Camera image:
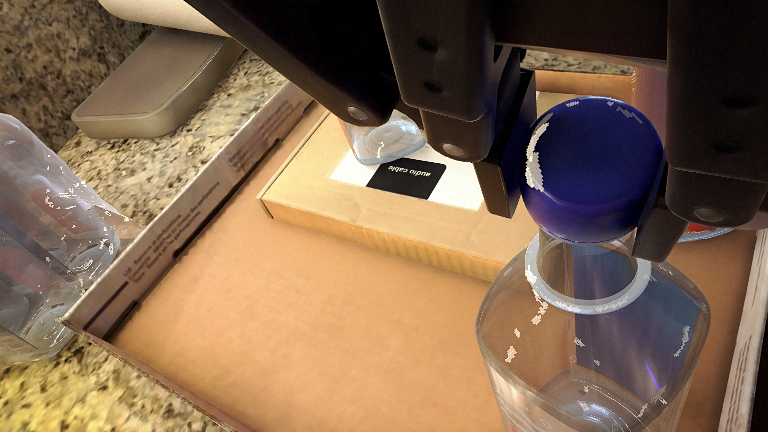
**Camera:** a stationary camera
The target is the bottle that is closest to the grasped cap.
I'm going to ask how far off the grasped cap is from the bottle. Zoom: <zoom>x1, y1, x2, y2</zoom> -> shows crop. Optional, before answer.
<zoom>440, 60, 720, 340</zoom>
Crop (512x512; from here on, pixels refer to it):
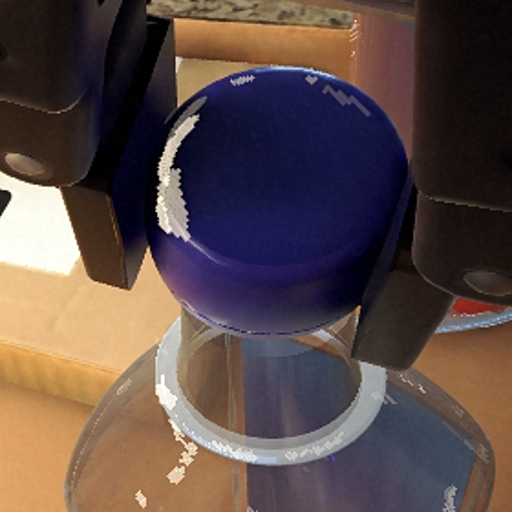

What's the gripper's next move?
Swing the grasped cap's back end 2.2° left and 21.0° farther from the camera, pivoting on its leading end. Shift the grasped cap 1.8 mm closer to the camera. Then push it straight on.

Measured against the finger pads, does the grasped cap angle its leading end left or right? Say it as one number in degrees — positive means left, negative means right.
-1.4
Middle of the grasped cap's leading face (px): [265, 237]
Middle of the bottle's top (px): [265, 290]
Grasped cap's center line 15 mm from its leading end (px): [270, 190]
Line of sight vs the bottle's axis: 40.3°
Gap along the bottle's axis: 8.9 mm
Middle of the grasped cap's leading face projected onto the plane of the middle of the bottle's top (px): [266, 280]
